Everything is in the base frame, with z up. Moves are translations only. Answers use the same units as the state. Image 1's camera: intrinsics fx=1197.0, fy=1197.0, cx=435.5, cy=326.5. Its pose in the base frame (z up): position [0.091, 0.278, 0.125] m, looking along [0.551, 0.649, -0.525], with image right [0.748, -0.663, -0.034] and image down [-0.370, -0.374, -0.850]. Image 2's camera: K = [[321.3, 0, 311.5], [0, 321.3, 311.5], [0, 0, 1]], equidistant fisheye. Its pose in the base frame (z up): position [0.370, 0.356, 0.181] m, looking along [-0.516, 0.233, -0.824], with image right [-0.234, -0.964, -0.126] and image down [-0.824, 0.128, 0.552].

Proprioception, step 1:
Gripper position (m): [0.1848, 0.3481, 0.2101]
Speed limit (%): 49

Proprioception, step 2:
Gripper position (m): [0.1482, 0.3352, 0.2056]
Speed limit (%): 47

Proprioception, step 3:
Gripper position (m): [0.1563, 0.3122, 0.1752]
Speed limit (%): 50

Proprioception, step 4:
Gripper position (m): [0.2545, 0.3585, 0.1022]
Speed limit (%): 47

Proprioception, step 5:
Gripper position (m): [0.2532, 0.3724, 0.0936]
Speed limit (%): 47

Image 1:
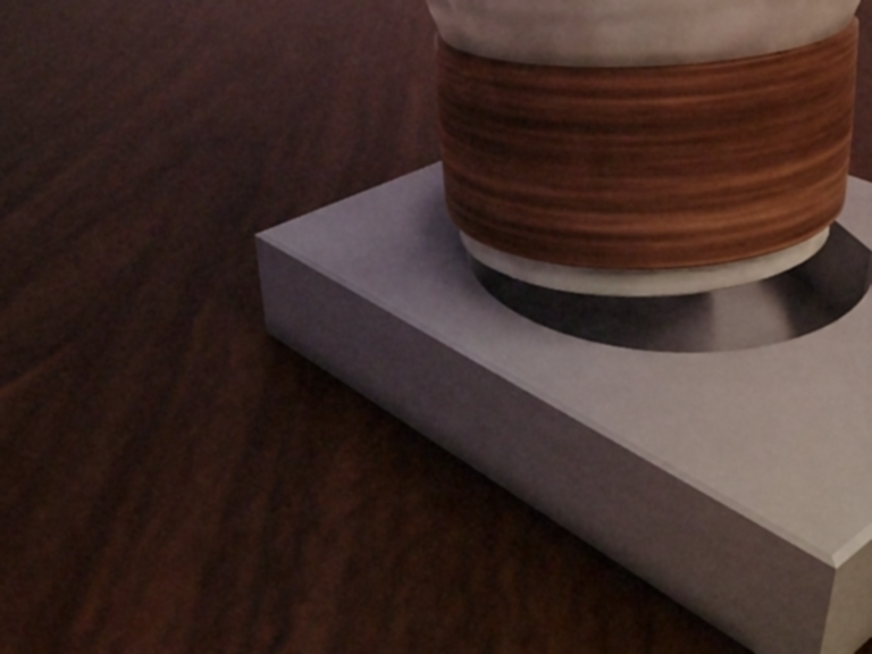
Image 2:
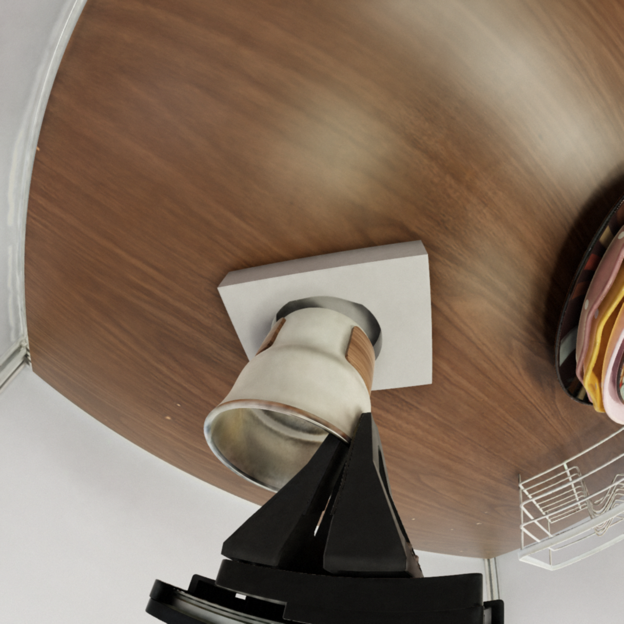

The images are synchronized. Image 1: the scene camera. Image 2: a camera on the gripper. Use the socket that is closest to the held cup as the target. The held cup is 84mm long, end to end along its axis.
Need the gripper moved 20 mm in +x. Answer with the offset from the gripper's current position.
[0.0200, 0.0000, 0.0000]
